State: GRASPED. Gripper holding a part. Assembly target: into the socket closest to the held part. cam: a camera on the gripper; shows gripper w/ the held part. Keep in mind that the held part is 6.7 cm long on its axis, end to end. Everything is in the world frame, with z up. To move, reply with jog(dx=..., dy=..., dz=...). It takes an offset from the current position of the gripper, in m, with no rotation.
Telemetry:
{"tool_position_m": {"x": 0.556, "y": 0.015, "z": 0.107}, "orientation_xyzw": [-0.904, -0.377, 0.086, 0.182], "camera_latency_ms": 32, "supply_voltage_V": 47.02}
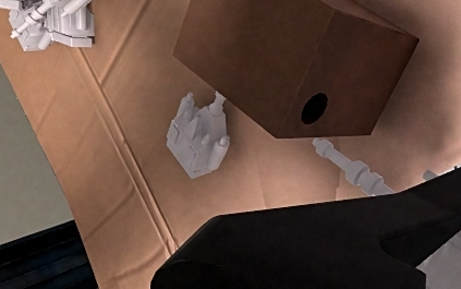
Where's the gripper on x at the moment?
0.556 m
